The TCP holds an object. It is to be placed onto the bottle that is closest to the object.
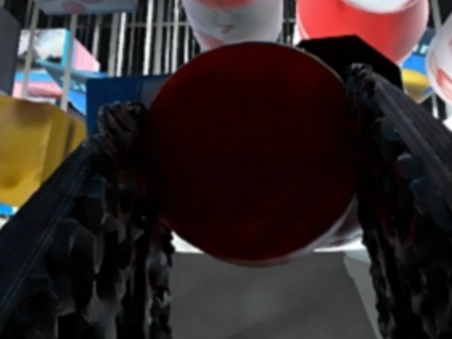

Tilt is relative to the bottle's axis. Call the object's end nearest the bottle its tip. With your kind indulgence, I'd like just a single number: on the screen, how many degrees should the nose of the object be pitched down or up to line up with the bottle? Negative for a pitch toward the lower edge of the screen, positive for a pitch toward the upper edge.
+2.9°
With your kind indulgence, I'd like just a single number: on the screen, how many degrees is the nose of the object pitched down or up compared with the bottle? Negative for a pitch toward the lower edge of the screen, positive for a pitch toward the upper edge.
-2.9°
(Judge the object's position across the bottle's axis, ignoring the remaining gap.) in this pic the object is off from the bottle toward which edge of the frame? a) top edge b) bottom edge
b
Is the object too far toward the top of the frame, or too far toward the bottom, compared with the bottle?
Too far toward the bottom
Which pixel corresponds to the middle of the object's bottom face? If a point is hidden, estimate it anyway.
(258, 166)
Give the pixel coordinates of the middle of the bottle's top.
(336, 100)
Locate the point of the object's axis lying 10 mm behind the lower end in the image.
(253, 153)
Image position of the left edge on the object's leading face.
(158, 167)
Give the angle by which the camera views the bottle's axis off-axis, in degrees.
15.7
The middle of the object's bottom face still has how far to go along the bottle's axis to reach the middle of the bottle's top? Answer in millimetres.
3.7 mm
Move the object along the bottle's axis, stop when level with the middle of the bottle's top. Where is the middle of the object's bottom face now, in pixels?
(259, 169)
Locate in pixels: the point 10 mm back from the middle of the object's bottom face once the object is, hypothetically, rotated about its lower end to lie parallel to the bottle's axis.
(256, 157)
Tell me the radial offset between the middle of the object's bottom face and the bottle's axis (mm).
16.9
